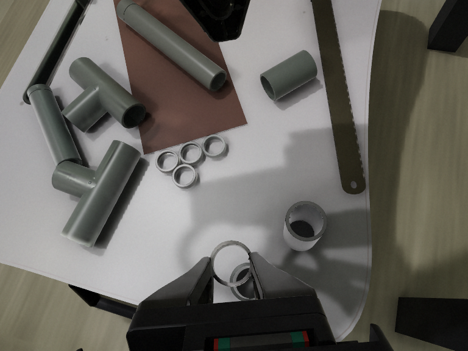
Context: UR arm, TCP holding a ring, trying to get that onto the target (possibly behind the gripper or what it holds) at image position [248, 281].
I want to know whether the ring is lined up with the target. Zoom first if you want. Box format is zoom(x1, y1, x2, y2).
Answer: zoom(170, 210, 290, 330)
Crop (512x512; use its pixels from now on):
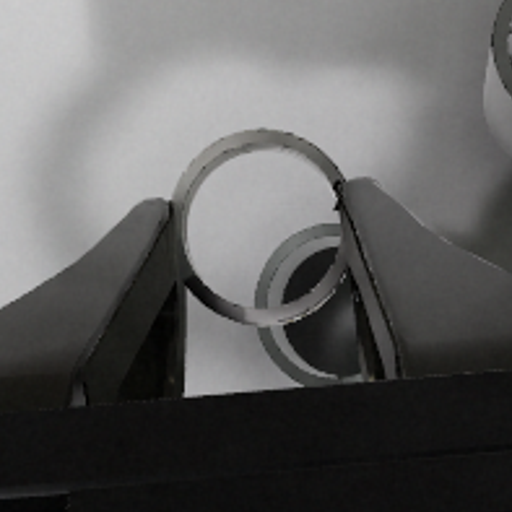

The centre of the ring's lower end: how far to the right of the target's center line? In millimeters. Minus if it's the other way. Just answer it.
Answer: -8

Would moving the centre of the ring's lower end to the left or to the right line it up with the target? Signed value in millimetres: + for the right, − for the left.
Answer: 8

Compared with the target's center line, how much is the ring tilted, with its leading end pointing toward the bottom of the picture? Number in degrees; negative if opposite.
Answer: 0

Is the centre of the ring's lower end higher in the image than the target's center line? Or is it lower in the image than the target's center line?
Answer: Higher

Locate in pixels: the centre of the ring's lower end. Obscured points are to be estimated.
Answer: [264, 229]

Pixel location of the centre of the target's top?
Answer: [333, 306]

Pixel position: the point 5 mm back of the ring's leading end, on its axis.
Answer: [262, 226]

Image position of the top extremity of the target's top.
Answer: [332, 222]

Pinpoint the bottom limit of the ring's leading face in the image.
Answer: [263, 326]

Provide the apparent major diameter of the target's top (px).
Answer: 170 px

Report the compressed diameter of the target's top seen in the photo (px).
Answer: 161 px

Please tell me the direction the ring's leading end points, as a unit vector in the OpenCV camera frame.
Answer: [0.04, 0.34, 0.94]

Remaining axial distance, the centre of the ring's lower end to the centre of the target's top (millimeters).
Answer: Unclear when looking along the axis: probably 22 to 46 mm. A side view would help.

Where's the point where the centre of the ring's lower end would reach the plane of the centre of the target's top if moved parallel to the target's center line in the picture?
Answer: [287, 246]
